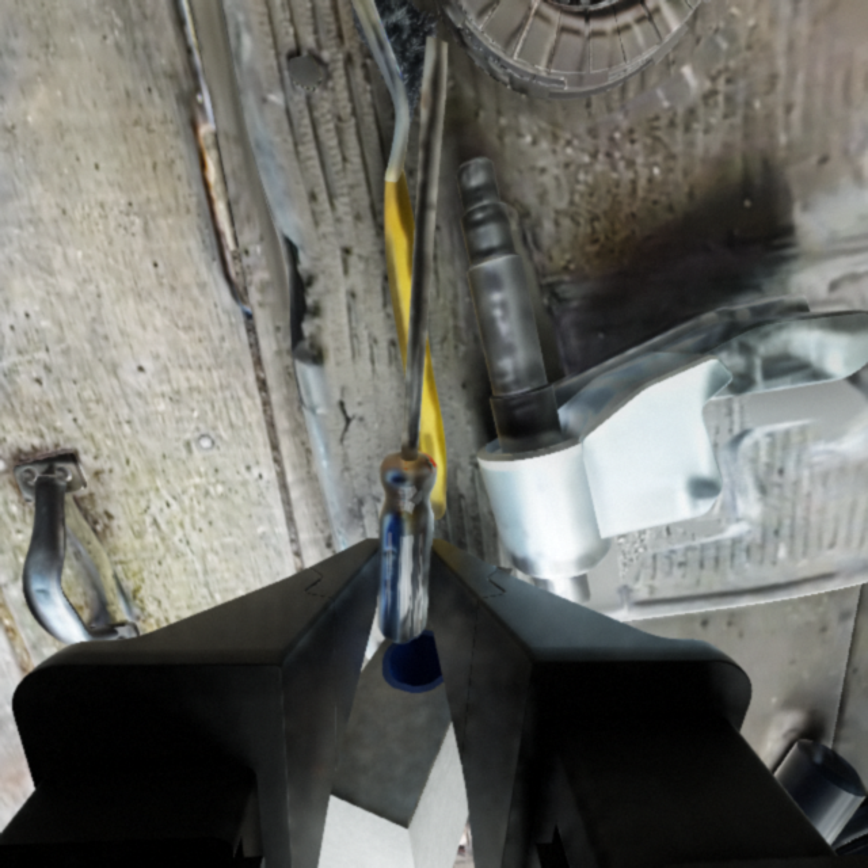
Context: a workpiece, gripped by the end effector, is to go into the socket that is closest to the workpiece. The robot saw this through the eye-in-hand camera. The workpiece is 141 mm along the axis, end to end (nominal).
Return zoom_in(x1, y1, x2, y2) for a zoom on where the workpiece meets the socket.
zoom_in(240, 490, 520, 770)
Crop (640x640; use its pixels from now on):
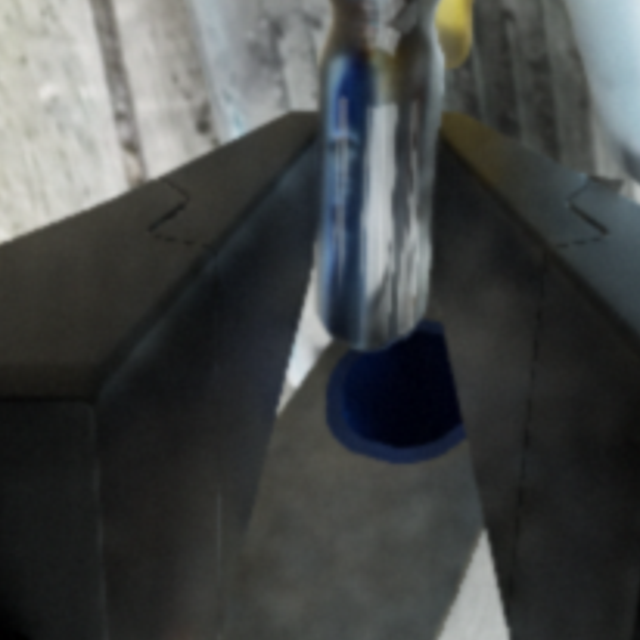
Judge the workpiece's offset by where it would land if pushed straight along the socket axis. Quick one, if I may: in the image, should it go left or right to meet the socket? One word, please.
right
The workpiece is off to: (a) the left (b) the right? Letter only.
a
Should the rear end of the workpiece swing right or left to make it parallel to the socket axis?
Left
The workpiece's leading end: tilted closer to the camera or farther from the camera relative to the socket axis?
Farther
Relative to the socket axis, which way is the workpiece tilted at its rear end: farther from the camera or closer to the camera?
Closer
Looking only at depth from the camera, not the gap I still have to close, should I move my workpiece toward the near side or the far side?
Toward the far side.
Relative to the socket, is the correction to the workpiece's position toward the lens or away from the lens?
Away from the lens
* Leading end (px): [368, 320]
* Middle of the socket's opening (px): [412, 385]
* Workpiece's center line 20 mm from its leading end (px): [375, 196]
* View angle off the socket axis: 47 degrees
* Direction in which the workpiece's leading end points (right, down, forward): [-0.07, 0.94, 0.35]
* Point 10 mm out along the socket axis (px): [403, 323]
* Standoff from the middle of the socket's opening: 12.5 mm
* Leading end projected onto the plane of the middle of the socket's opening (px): [380, 398]
